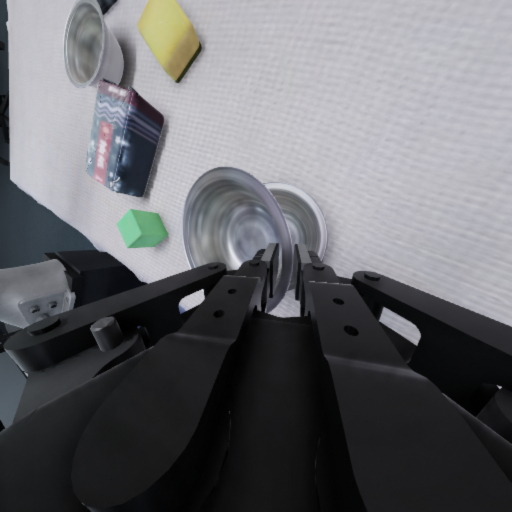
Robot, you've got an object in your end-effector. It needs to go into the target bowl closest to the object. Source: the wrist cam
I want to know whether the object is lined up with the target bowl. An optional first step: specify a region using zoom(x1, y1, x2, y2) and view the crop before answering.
zoom(160, 160, 360, 360)
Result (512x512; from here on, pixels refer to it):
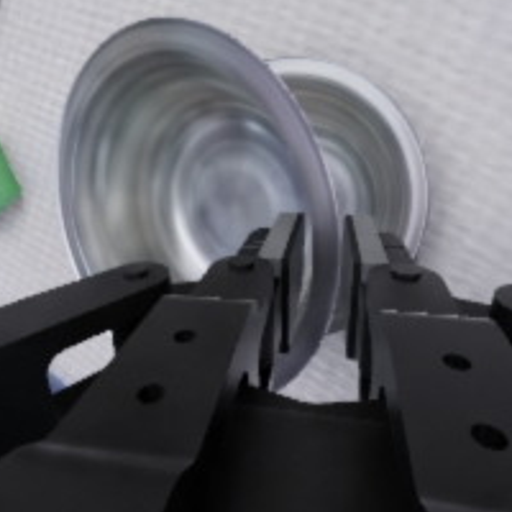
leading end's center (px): (238, 209)
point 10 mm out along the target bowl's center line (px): (270, 203)
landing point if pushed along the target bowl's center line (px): (253, 208)
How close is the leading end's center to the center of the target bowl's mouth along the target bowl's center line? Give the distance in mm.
Hard to tell from this far: roughly 6 to 26 mm. A closer look would help.
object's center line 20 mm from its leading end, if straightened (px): (219, 210)
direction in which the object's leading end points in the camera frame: [0.59, -0.24, 0.77]
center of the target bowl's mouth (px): (276, 203)
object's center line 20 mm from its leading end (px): (208, 218)
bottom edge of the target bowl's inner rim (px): (279, 325)
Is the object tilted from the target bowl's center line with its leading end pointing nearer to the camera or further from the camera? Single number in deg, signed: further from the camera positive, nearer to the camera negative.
-16
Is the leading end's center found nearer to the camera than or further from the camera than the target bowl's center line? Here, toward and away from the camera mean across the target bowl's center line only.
further
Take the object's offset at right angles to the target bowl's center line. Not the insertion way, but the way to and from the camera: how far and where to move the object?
11.6 mm closer to the camera
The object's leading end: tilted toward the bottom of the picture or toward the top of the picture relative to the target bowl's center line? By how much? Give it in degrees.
8 degrees up
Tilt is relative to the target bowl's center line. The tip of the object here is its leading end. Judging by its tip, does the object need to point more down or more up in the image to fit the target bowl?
down
